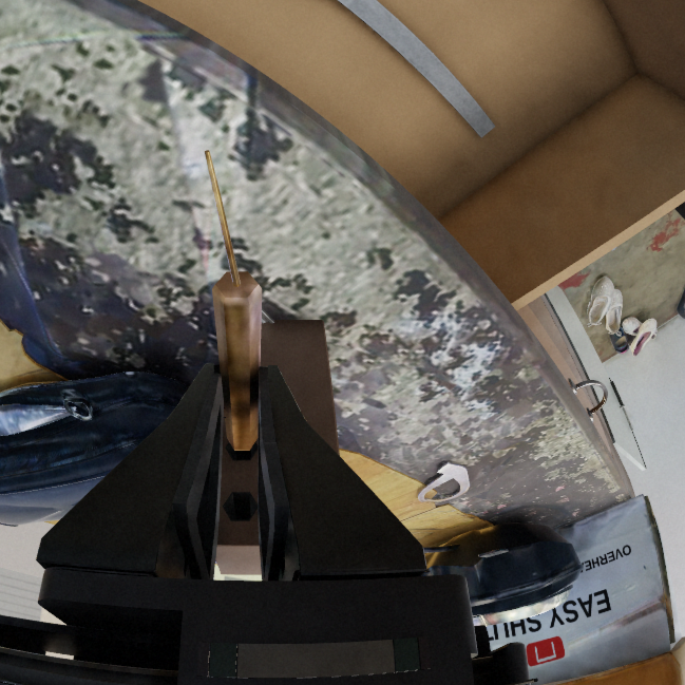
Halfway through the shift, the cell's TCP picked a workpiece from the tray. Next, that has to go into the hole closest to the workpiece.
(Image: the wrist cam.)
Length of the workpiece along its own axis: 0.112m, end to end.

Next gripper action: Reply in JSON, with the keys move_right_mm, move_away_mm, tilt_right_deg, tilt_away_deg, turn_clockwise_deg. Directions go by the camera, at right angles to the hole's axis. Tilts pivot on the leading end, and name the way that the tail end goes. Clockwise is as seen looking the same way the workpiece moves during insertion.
{"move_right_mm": -0.3, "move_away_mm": 2.4, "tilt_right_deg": -1, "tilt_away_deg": 5, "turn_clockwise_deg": 0}
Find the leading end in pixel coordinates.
(242, 439)
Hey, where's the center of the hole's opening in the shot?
(242, 447)
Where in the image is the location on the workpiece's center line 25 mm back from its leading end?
(240, 405)
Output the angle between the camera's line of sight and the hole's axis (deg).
30
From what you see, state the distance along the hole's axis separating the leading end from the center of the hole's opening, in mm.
9.9
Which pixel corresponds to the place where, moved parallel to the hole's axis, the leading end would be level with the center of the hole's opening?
(243, 453)
